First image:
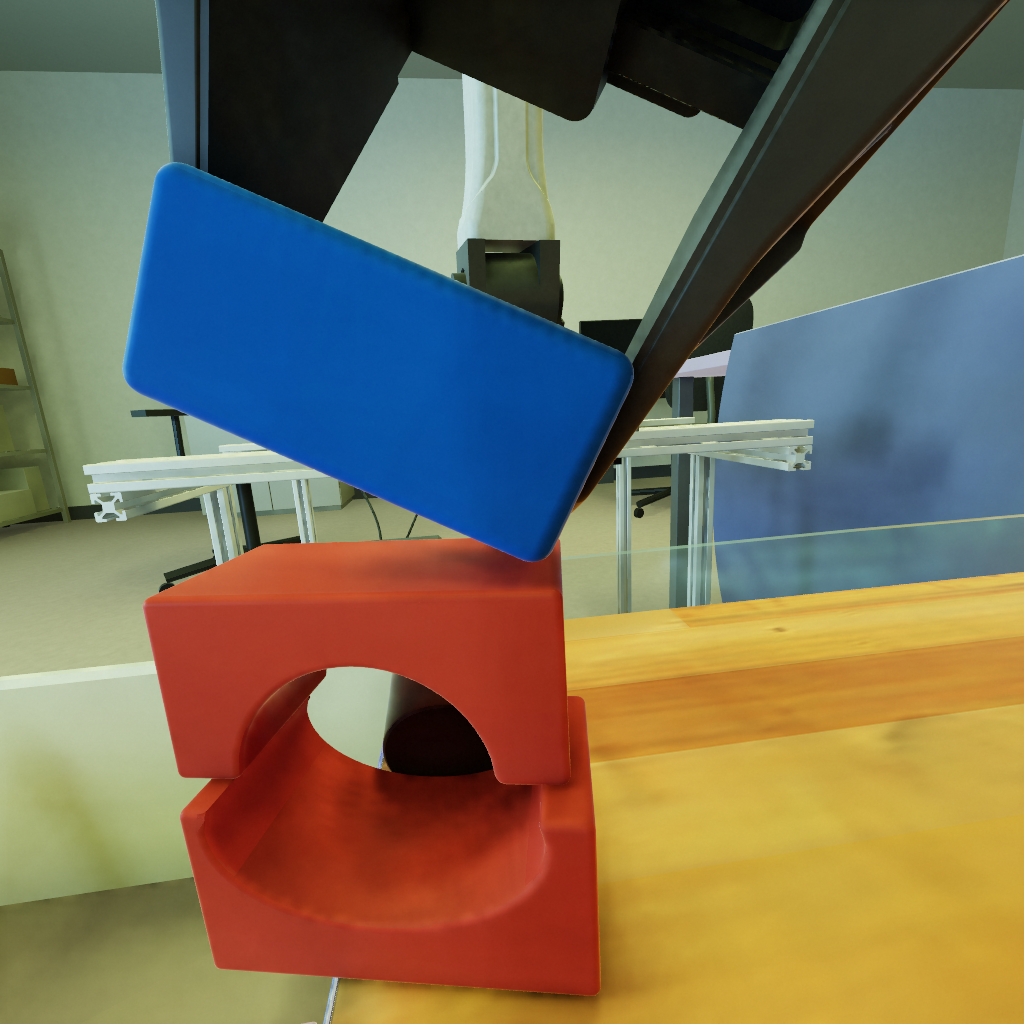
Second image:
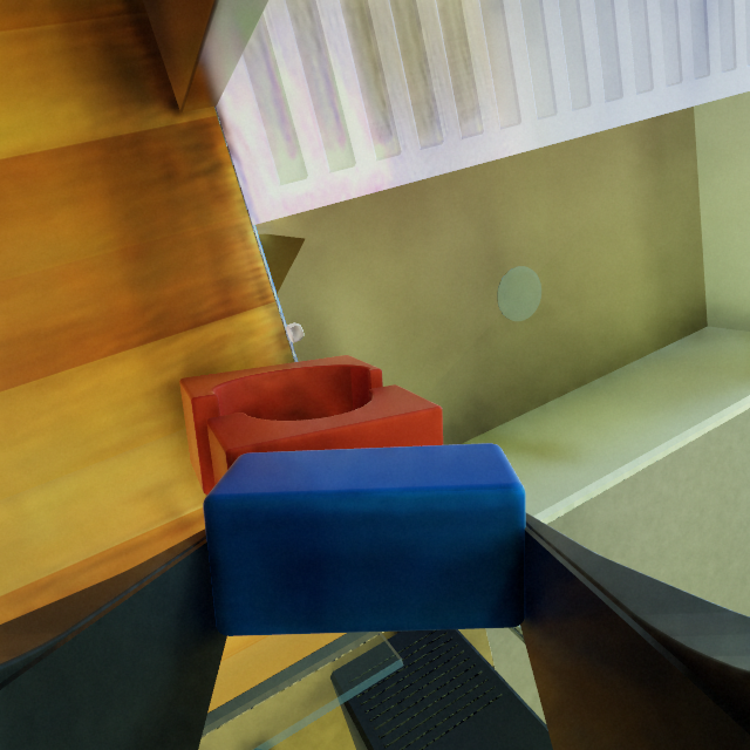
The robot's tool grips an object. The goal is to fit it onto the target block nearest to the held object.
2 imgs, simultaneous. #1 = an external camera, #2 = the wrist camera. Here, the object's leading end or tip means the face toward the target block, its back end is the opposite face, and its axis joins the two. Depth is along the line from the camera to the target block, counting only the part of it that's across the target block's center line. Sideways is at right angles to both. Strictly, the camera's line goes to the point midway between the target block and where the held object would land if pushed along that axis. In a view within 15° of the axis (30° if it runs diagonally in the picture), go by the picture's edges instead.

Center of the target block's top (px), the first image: [379, 561]
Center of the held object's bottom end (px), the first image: [371, 462]
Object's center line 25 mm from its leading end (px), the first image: [422, 303]
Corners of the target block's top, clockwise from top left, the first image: [134, 599], [261, 541], [561, 532], [563, 592]
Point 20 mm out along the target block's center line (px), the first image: [364, 440]
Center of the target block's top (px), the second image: [348, 479]
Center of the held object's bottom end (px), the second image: [371, 504]
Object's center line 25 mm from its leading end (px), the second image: [367, 557]
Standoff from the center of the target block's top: 16.5 mm
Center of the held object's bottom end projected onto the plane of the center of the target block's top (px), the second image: [345, 479]
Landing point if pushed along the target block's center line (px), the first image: [382, 561]
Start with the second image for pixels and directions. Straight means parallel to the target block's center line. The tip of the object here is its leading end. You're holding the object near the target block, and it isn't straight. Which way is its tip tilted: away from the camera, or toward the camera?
away
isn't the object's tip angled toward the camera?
no
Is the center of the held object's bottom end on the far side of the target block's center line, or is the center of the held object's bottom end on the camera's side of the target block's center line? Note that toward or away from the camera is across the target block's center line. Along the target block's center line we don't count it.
Camera's side
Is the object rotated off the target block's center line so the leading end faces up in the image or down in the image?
Up
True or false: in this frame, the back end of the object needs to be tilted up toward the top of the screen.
True
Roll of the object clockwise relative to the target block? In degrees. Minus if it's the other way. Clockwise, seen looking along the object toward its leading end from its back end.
1
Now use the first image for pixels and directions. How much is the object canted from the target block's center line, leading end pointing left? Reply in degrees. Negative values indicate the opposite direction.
23
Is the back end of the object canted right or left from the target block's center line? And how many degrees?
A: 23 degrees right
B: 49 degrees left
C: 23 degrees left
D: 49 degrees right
A
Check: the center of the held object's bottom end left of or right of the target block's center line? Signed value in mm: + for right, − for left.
0.6
